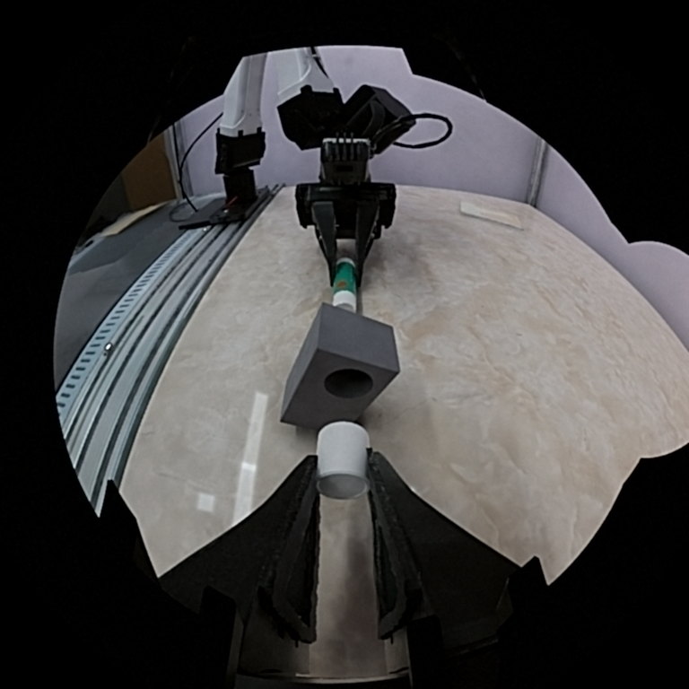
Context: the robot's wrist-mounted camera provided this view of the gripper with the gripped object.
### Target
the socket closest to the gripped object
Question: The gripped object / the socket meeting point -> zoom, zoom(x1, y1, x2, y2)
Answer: zoom(240, 320, 450, 530)
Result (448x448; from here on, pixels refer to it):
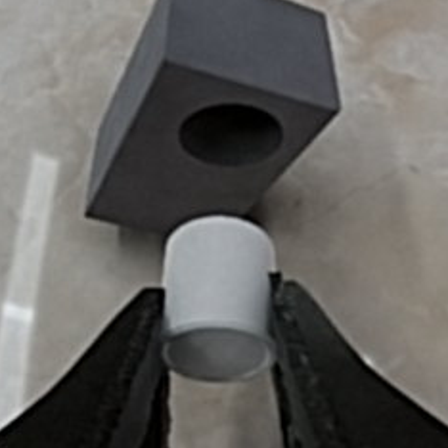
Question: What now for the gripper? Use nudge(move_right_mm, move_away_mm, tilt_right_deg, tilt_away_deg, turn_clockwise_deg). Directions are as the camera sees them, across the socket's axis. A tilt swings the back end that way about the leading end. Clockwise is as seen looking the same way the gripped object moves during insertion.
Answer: nudge(1.9, -4.1, 1, 16, 0)
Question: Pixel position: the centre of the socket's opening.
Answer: [230, 137]
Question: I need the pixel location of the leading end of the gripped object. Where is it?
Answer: [220, 254]
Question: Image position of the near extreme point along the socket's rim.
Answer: [231, 103]
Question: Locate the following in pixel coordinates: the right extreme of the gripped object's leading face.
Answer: [274, 254]
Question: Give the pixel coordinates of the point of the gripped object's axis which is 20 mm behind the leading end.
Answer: [216, 346]
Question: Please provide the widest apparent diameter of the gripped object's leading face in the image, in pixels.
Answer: 107 px
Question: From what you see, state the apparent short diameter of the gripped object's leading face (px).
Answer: 70 px
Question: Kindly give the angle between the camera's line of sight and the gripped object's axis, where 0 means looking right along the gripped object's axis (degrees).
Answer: 49°
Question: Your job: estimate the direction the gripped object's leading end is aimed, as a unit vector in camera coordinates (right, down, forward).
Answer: [0.02, -0.48, 0.88]
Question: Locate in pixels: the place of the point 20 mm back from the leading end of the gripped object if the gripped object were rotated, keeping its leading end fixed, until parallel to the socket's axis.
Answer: [218, 360]
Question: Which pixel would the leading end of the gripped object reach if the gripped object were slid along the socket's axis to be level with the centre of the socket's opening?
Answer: [221, 149]
